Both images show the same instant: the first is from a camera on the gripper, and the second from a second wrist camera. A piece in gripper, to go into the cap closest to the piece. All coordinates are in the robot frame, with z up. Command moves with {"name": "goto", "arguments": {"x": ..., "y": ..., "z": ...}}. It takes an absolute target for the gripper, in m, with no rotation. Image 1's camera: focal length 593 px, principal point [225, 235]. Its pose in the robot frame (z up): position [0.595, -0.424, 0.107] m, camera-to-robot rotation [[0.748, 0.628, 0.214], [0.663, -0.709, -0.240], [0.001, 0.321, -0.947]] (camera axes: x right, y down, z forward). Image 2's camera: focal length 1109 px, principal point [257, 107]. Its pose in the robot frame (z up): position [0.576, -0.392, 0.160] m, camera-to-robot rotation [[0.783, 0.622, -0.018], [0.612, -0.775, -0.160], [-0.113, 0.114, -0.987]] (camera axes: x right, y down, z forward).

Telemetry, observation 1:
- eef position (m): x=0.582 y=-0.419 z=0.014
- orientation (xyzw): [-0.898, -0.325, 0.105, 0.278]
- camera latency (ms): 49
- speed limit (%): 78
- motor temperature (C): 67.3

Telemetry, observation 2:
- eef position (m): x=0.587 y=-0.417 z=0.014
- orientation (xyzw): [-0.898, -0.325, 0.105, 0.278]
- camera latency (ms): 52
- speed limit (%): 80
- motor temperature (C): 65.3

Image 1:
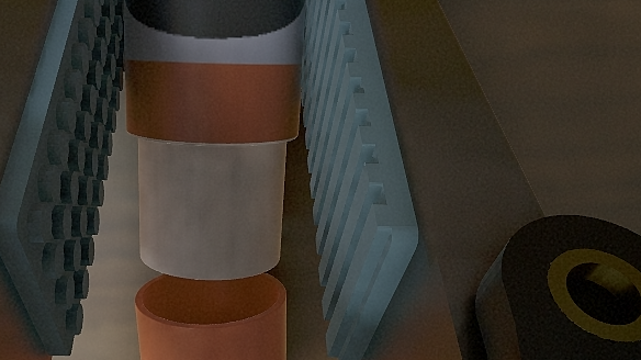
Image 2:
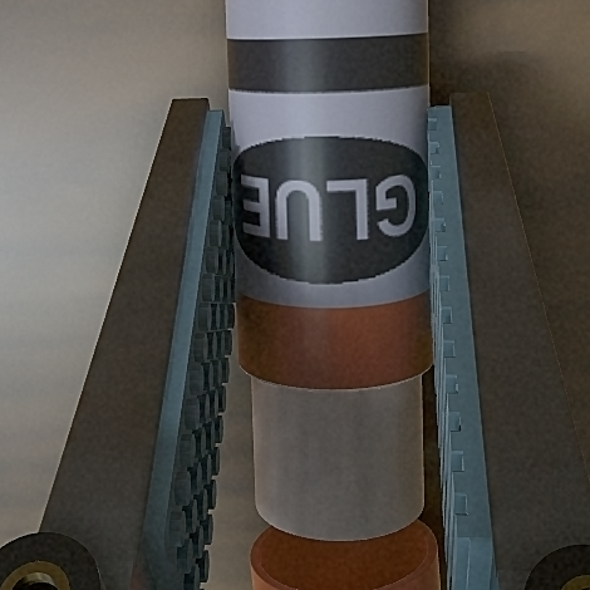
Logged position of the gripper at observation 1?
x=0.582 y=-0.419 z=0.014
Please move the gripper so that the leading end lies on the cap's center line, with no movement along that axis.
{"name": "goto", "arguments": {"x": 0.587, "y": -0.417, "z": 0.011}}
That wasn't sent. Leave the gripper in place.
{"name": "goto", "arguments": {"x": 0.587, "y": -0.417, "z": 0.014}}
